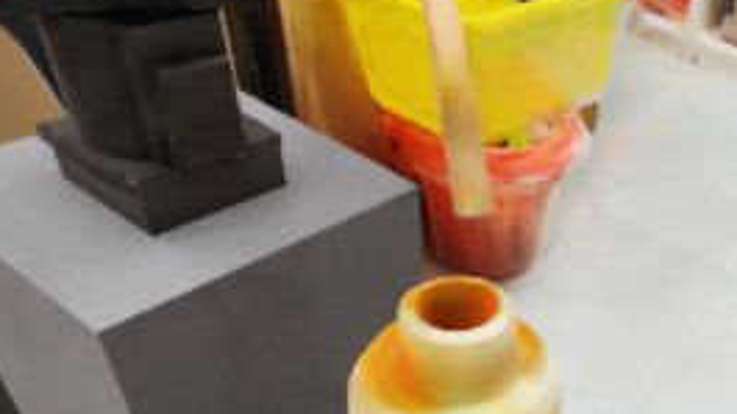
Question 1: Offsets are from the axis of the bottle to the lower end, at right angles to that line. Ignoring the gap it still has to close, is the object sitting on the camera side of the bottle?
No
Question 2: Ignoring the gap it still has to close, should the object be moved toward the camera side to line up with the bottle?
Yes
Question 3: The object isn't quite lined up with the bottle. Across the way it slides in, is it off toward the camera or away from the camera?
away
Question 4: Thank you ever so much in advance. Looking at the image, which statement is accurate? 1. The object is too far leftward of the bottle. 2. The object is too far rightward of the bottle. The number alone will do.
2
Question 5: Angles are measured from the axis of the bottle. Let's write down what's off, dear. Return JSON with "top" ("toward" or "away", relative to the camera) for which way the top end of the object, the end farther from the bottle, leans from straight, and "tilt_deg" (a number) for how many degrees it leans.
{"top": "away", "tilt_deg": 22}
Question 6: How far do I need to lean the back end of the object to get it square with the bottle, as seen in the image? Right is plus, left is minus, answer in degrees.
14°
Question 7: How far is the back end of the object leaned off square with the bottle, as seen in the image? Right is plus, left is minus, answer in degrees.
-14°
